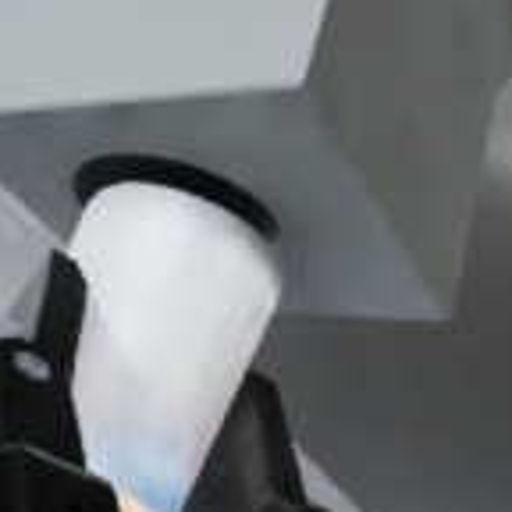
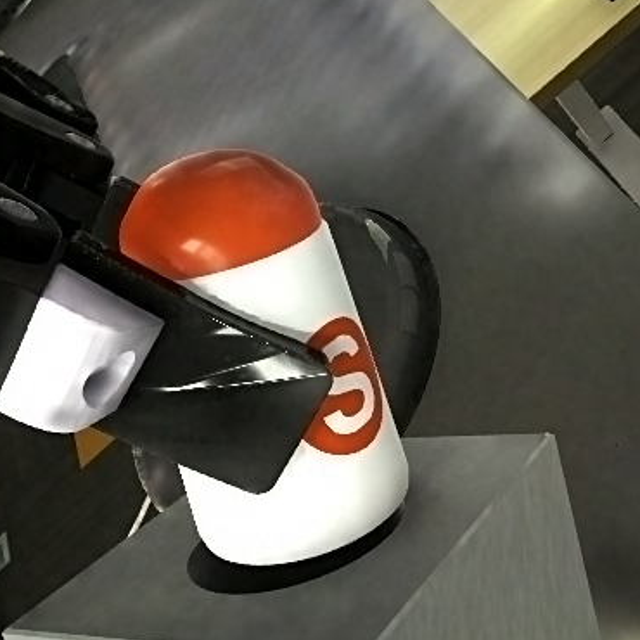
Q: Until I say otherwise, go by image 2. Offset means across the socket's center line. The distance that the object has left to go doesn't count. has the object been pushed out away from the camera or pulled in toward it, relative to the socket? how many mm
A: pushed out away from the camera, 3.9 mm
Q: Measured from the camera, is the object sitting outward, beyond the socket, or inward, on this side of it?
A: Outward
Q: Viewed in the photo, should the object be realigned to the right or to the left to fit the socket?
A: Left
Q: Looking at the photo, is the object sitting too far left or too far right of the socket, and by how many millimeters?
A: Too far right, 3.0 mm
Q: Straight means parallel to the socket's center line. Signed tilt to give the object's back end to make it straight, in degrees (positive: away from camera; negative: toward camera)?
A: +5.4°
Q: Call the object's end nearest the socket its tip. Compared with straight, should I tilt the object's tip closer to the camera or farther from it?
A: Closer to the camera.
